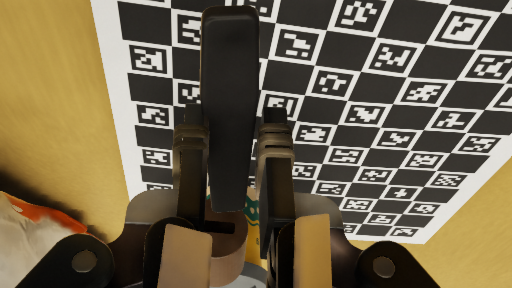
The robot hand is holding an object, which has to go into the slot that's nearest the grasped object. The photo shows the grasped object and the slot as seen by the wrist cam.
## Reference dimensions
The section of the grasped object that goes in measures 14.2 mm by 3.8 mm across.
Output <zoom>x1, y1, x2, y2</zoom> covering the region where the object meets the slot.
<zoom>150, 140, 280, 270</zoom>
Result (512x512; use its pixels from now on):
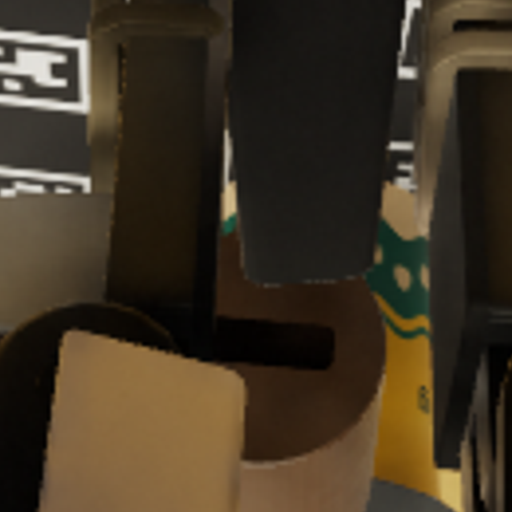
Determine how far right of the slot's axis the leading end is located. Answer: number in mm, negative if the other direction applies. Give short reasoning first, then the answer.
Leading end at (310, 268), slot at (260, 342)
Gap along the axis ≈ 17.4 mm
Pushed straight in, it lands at (307, 337)
Its miss has a component of 46.9 px right
Scale that way ≈ 9.64 px/mm
Offset = 46.9 / 9.64 = 4.9 mm
=> 4.9
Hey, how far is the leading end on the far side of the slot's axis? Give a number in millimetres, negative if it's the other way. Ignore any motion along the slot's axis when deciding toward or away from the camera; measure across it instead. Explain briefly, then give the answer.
Leading end at (310, 268), slot at (260, 342)
Gap along the axis ≈ 17.4 mm
Pushed straight in, it lands at (307, 337)
Its miss has a component of 5.4 px farther from the camera
Scale that way ≈ 9.02 px/mm
Offset = 5.4 / 9.02 = 0.6 mm
=> 0.6
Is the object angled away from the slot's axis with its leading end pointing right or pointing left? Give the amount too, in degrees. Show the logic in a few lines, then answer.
Leading end at (310, 268)
30 mm back along its center line: (312, 122)
If it were straight, that would be at (315, 124)
The difference has a component of 2.4 px left
At about 11.78 px/mm, that's 2.4 / 11.78 = 0.2 mm
Its rear end leans asin(0.2 / 30) = 0° that way
=> 0°
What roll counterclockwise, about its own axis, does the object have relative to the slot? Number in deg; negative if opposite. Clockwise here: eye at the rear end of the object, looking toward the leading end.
12
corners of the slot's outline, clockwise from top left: (189, 313), (336, 326), (332, 371), (183, 358)
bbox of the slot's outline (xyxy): [183, 313, 336, 371]
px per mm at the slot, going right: 9.7
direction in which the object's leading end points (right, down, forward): [-0.05, 0.52, 0.86]
